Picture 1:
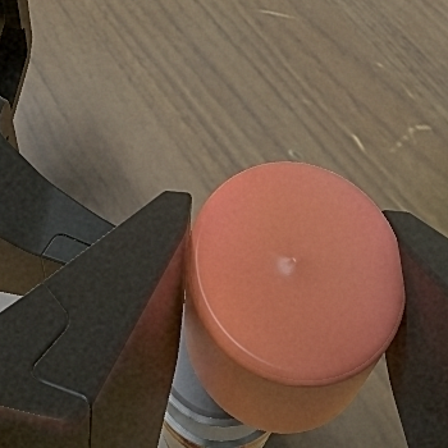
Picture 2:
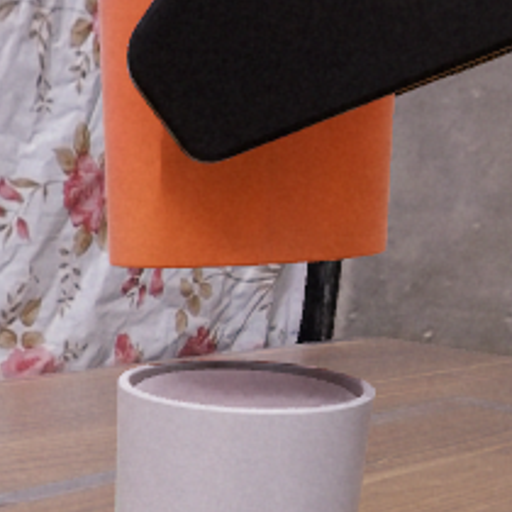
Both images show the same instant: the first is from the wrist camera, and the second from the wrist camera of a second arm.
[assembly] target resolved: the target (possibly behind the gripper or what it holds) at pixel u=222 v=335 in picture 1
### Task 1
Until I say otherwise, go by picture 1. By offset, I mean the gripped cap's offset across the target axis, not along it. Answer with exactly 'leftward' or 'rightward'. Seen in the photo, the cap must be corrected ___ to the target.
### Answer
leftward

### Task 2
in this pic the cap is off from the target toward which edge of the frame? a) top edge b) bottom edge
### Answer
b

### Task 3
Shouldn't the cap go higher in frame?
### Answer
Yes

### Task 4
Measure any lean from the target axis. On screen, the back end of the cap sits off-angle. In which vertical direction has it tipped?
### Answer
Up
